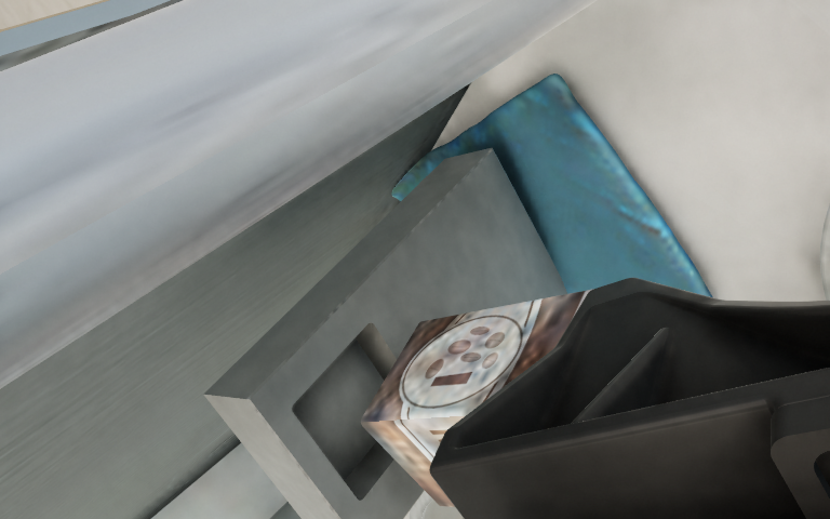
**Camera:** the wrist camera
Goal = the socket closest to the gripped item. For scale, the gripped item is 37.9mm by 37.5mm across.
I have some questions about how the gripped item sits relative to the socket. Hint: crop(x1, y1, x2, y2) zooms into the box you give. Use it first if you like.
crop(200, 229, 490, 519)
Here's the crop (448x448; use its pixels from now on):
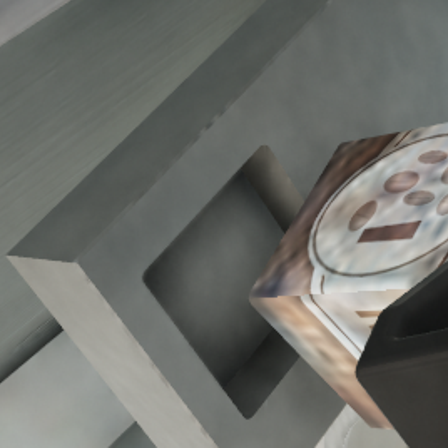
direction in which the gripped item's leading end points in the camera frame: [-0.67, 0.18, 0.71]
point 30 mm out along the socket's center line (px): x=361, y=291
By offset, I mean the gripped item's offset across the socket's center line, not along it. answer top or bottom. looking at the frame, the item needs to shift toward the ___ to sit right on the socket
bottom
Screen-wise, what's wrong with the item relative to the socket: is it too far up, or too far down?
It's too far up on the screen.
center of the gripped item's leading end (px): x=358, y=283
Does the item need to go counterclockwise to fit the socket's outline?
No
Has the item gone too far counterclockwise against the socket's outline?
Yes
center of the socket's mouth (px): x=256, y=279
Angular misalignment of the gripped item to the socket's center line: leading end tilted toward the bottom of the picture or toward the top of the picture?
down
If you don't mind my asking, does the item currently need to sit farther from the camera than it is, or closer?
closer
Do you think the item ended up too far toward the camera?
No
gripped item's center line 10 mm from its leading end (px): x=397, y=280
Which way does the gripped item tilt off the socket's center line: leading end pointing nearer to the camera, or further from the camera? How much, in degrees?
0°
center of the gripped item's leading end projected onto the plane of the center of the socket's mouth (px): x=275, y=274
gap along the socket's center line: 24 mm
